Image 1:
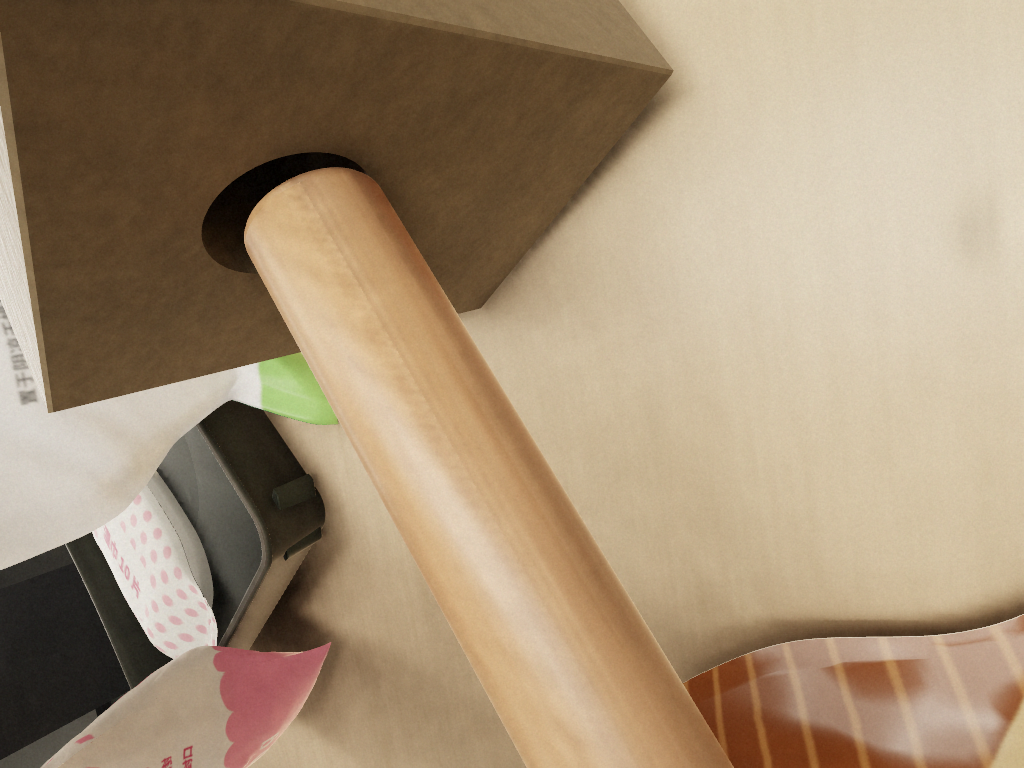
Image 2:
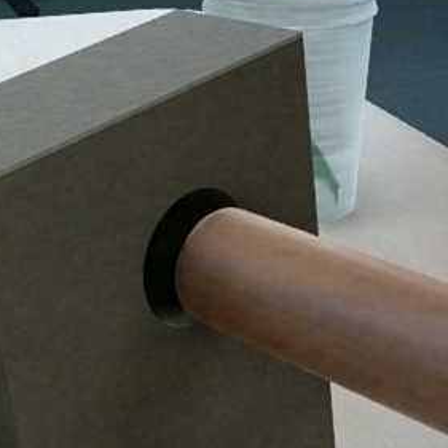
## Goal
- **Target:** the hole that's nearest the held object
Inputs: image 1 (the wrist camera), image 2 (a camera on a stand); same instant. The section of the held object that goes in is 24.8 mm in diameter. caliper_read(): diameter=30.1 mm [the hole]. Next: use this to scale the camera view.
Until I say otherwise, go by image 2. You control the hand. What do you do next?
Move the held object 3.5 mm nearer to the camera. Then push it straight in.
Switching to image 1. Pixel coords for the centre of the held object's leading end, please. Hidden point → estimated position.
x=312, y=214
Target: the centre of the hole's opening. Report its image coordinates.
x=293, y=218
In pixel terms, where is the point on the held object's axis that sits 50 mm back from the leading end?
x=457, y=465
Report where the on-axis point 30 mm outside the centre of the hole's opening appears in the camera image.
x=373, y=361
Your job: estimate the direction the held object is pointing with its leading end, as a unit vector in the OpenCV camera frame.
[-0.51, -0.84, 0.18]
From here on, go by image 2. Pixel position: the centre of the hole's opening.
x=196, y=258
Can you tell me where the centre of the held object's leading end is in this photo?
x=213, y=262
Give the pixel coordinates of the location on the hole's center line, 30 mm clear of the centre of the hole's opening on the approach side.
x=307, y=300
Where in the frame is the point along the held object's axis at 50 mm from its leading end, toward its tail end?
x=411, y=343
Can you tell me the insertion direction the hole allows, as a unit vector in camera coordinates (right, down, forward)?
[-0.62, -0.23, 0.75]
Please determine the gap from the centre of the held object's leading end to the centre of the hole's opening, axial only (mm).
1.9 mm
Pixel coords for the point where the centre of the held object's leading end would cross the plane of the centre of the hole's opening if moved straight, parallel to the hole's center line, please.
x=207, y=259
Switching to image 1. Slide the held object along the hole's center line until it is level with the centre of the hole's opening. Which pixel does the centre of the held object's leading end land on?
x=307, y=205
